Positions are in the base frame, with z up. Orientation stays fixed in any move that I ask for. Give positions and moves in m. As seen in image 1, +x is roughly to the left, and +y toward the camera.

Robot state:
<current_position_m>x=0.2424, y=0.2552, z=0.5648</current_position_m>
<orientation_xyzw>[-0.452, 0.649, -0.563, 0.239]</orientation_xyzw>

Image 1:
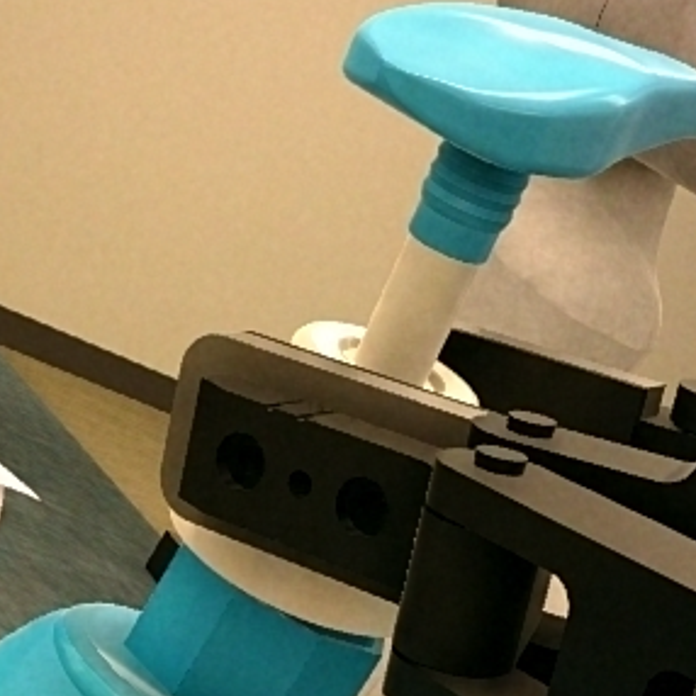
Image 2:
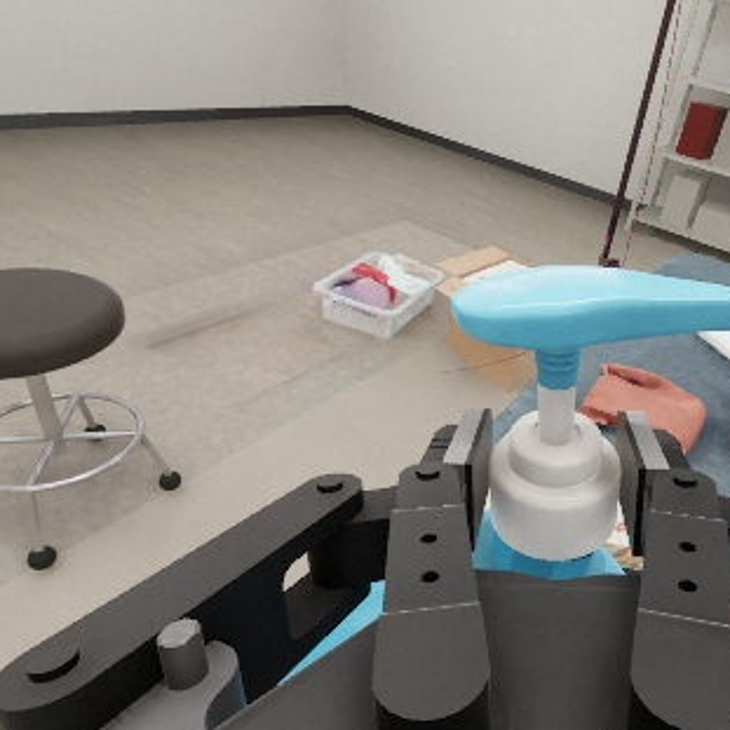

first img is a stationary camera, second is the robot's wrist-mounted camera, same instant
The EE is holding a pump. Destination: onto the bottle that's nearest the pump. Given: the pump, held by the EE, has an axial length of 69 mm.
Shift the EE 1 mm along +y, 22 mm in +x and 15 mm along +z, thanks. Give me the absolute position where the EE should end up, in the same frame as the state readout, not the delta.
x=0.2644, y=0.2562, z=0.5798

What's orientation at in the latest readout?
[-0.452, 0.649, -0.563, 0.239]
